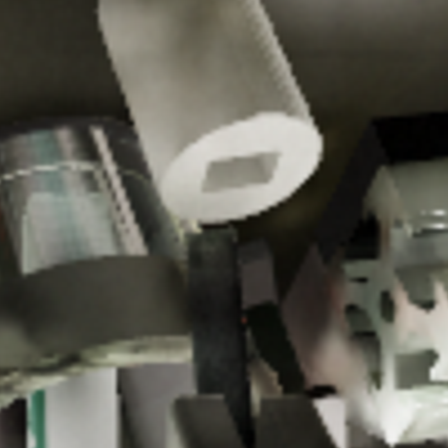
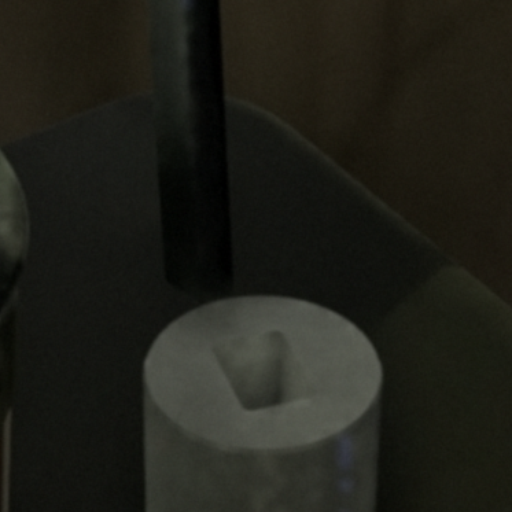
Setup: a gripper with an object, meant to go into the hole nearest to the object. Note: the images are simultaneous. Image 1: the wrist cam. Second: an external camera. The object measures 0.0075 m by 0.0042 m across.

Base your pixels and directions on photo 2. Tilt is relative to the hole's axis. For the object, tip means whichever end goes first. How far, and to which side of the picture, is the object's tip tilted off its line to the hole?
3° to the right

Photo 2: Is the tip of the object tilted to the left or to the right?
The tip is tilted to the right.

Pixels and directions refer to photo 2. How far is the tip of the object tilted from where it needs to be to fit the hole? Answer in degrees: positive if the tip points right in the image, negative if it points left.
+3°

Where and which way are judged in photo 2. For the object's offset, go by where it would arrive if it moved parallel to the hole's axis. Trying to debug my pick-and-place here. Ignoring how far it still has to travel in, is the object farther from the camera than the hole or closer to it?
Farther

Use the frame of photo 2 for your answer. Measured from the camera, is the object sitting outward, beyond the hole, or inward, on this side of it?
Outward

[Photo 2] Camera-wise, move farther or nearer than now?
Nearer

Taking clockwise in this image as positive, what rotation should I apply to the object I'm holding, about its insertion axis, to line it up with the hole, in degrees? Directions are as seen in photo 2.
+13°

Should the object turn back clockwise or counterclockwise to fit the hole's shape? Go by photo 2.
clockwise

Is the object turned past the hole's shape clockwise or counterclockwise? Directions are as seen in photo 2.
counterclockwise

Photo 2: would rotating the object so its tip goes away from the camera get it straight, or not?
yes

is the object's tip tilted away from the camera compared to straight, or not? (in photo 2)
no

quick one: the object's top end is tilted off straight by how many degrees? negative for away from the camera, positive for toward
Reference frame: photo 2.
-14°

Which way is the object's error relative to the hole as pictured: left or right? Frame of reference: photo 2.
Left

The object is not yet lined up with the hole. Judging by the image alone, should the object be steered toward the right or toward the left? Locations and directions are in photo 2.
Toward the right
